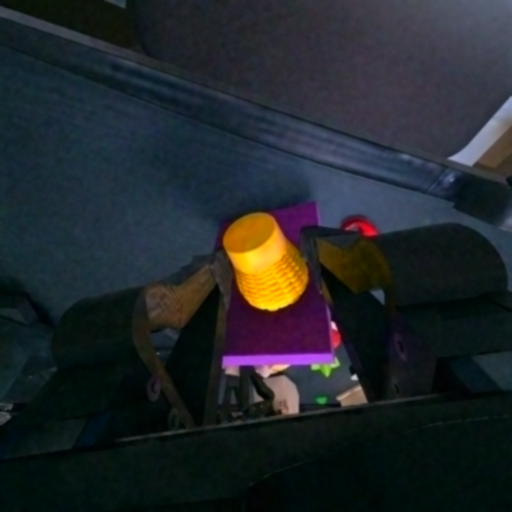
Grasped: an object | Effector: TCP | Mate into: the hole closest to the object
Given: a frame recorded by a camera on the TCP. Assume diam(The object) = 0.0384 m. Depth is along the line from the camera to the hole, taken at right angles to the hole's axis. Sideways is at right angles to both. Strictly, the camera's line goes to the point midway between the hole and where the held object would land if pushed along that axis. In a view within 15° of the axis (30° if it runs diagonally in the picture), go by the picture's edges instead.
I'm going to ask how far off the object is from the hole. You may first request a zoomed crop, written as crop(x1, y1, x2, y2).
crop(150, 220, 360, 430)
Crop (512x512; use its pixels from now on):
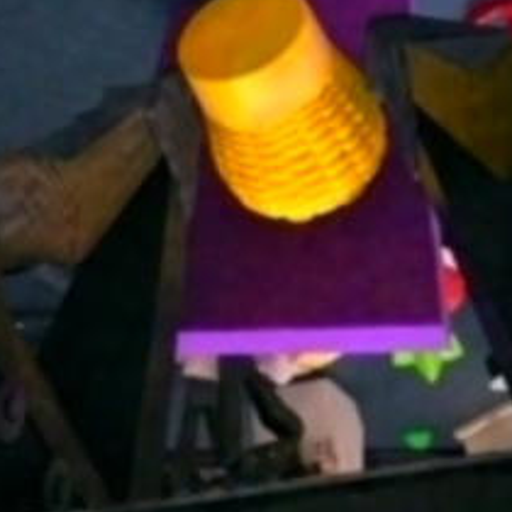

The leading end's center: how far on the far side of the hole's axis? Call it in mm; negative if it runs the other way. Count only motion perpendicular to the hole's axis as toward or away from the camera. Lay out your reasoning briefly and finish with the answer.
Leading end at [305, 148], hole at [305, 150]
Gap along the axis ≈ 14.0 mm
Pushed straight in, it lands at [322, 179]
Its miss has a component of 34.0 px nearer to the camera
Scale that way ≈ 3.2 px/mm
Offset = 34.0 / 3.2 = 10.6 mm
Final answer: -10.6

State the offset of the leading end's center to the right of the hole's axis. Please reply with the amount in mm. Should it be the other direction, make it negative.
0.1
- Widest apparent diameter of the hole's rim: 159 px
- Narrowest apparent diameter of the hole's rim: 126 px
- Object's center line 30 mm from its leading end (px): [258, 61]
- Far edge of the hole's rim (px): [278, 99]
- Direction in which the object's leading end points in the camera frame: [0.36, 0.64, 0.68]
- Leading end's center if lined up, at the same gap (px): [288, 118]
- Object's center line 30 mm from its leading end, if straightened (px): [258, 63]
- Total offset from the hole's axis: 10.6 mm
